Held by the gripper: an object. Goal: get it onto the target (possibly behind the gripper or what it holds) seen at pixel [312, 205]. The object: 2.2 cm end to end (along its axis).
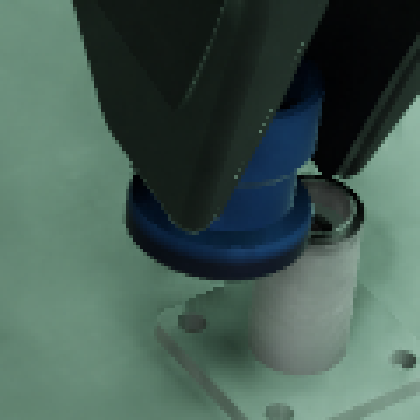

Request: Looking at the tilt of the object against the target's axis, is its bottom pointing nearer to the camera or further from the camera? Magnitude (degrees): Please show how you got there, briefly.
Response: If it were straight, the object would be seen about 49° from end-on
It's seen about 55° from end-on
Its back end leans 55 - 49 = 6° further from the camera, so its bottom points nearer to the camera
Final answer: 6° nearer

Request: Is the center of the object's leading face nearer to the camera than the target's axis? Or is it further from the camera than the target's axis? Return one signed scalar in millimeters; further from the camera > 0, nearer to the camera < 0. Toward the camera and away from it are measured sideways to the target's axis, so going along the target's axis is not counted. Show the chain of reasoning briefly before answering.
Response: Bottom at (216, 229), target at (312, 205)
Gap along the axis ≈ 2.7 mm
Pushed straight on, it lands at (214, 255)
Its miss has a component of 59.6 px nearer to the camera
Scale that way ≈ 8.37 px/mm
Offset = 59.6 / 8.37 = 7.1 mm
Final answer: -7.1

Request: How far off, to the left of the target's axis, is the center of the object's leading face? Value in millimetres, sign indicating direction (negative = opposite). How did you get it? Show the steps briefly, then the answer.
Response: Bottom at (216, 229), target at (312, 205)
Gap along the axis ≈ 2.7 mm
Pushed straight on, it lands at (214, 255)
Its miss has a component of 92.9 px to the left
Scale that way ≈ 12.76 px/mm
Offset = 92.9 / 12.76 = 7.3 mm
Final answer: +7.3
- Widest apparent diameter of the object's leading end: 186 px
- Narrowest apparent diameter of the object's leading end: 106 px
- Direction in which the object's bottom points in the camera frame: [-0.18, 0.80, 0.58]
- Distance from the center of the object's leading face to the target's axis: 10.2 mm
